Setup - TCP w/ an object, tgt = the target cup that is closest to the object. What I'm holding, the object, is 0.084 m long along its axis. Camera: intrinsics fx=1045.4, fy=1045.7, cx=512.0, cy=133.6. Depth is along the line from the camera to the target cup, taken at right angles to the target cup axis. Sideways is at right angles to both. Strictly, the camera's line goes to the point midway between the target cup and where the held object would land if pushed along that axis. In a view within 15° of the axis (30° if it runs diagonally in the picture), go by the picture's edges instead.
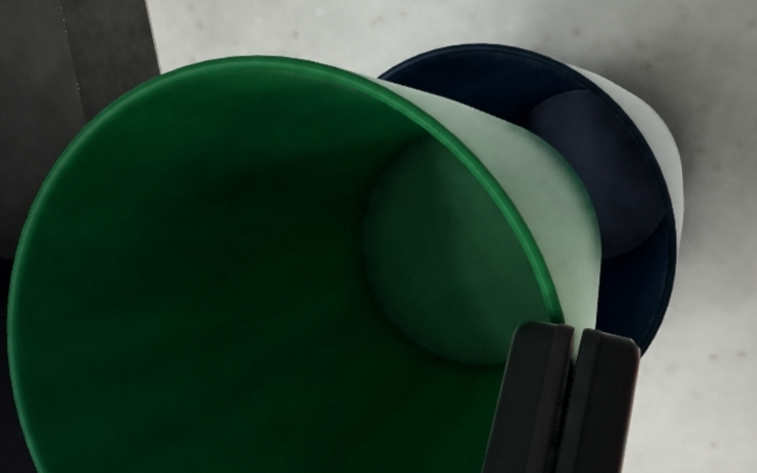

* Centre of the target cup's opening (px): (481, 238)
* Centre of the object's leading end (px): (476, 244)
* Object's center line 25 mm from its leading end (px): (432, 273)
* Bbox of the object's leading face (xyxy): [359, 116, 602, 369]
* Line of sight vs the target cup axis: 25°
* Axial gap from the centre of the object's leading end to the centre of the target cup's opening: 3.1 mm
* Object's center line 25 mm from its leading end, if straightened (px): (425, 274)
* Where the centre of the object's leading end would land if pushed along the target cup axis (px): (482, 241)
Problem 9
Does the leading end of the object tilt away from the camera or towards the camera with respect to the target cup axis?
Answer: Away
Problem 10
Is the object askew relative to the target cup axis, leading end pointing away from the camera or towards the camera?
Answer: Away
